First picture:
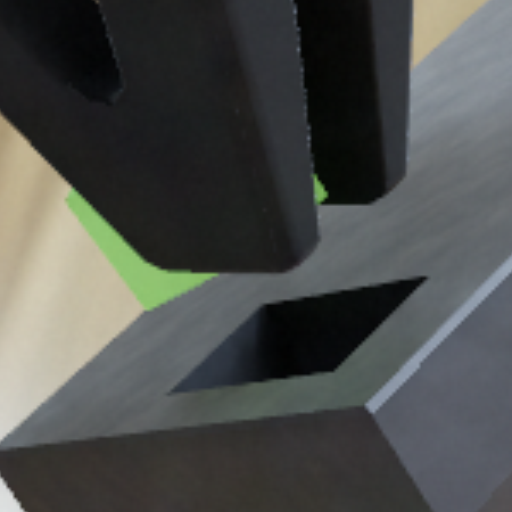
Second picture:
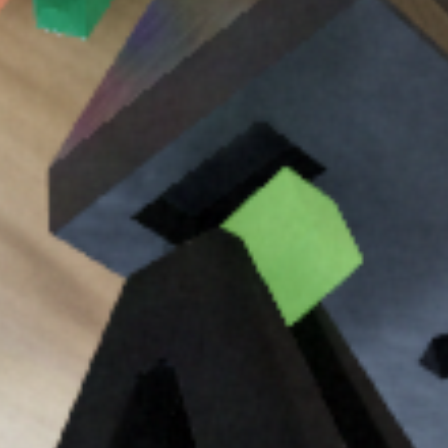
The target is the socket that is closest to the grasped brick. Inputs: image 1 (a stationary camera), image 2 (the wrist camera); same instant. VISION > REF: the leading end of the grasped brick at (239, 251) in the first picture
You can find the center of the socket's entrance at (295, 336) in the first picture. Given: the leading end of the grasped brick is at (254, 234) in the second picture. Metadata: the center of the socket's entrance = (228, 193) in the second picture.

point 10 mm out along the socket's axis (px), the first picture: (220, 217)
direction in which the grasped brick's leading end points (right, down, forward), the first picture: [0.58, 0.81, 0.10]
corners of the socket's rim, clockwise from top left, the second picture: (130, 217), (261, 118), (327, 169), (199, 261)
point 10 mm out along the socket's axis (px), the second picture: (239, 261)
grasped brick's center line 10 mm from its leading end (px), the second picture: (281, 298)
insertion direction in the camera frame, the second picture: [-0.16, -0.71, 0.68]
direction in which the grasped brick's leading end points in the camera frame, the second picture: [-0.31, -0.63, 0.71]
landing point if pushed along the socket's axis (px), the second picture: (246, 189)
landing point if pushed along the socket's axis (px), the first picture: (289, 330)
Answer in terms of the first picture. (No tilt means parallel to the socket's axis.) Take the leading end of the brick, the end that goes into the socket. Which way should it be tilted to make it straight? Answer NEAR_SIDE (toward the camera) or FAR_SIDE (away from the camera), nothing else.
FAR_SIDE
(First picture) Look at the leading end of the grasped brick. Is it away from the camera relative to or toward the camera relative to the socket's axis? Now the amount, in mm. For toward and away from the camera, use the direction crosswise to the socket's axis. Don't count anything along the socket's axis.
away, 2 mm
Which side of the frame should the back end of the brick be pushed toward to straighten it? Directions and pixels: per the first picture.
Right
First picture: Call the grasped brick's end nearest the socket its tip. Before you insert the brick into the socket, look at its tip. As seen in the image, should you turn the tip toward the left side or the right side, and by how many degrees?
The left side, 4 degrees
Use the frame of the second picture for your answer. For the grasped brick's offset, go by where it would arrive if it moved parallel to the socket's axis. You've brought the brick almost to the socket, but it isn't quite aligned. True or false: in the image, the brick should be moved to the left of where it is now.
True
